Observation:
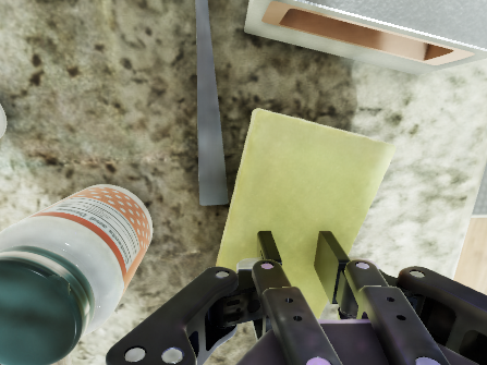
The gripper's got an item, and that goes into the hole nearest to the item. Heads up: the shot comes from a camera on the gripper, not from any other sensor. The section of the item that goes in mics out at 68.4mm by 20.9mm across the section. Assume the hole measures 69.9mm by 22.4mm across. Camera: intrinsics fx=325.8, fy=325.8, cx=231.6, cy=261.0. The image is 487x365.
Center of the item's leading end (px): (324, 125)
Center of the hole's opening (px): (364, 37)
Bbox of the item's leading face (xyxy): [254, 106, 399, 145]
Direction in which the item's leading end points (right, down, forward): [0.23, -0.86, -0.46]
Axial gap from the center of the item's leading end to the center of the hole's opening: 35.5 mm
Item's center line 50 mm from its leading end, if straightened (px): (296, 225)
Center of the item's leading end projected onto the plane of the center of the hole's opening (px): (349, 38)
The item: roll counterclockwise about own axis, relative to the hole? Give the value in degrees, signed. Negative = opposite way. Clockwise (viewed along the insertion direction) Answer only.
1
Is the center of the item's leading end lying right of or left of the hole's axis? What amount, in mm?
Left, 5.9 mm
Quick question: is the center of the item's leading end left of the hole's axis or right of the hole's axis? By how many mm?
Left, 5.9 mm
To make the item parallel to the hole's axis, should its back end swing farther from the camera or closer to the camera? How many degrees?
Closer, 5°
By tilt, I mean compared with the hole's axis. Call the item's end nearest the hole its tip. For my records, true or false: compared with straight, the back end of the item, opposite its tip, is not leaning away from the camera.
False
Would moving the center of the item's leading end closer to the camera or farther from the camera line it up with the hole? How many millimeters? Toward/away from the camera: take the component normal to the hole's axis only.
Closer, 4.6 mm
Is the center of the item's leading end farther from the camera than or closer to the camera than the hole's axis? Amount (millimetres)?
Farther, 4.6 mm
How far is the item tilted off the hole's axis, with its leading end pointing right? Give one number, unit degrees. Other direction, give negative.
4
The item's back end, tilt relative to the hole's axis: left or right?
Left
